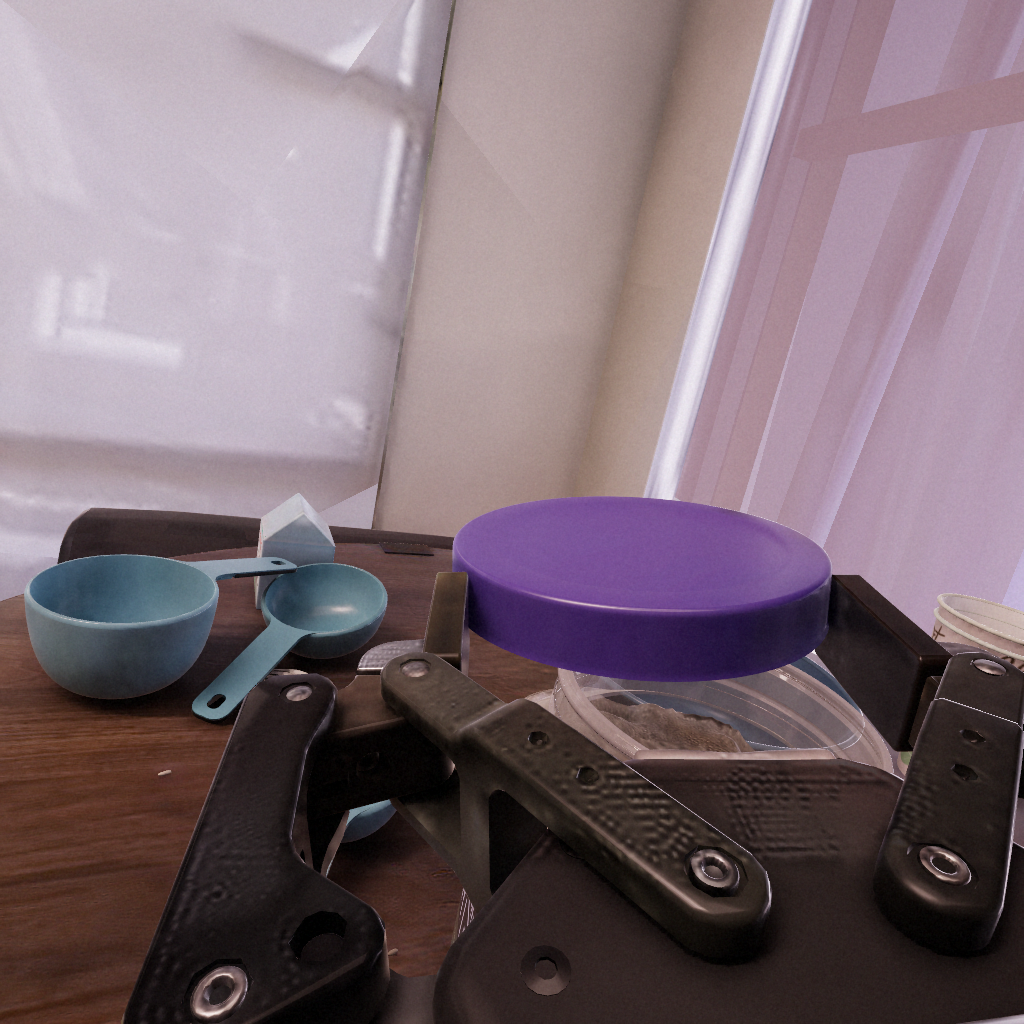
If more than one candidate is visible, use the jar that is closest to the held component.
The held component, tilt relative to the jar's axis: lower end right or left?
right
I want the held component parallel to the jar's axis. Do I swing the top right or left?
right
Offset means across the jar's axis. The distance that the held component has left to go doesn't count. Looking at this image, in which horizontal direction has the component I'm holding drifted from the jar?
To the left.
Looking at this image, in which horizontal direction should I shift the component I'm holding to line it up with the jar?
To the right.
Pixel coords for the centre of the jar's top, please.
(721, 694)
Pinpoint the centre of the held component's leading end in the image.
(631, 591)
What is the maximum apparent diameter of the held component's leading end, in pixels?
379 px
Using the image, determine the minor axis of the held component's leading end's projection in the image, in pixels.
140 px
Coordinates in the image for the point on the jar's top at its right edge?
(895, 755)
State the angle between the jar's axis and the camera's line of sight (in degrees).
66 deg
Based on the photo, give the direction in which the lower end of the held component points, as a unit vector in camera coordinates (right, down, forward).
[-0.01, 0.97, 0.26]
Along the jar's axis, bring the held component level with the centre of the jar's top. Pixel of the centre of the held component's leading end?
(611, 663)
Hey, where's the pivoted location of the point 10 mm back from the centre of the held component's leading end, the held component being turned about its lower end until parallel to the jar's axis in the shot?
(641, 556)
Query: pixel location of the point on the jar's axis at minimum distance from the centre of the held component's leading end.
(745, 621)
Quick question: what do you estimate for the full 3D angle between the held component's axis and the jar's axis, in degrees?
12 deg
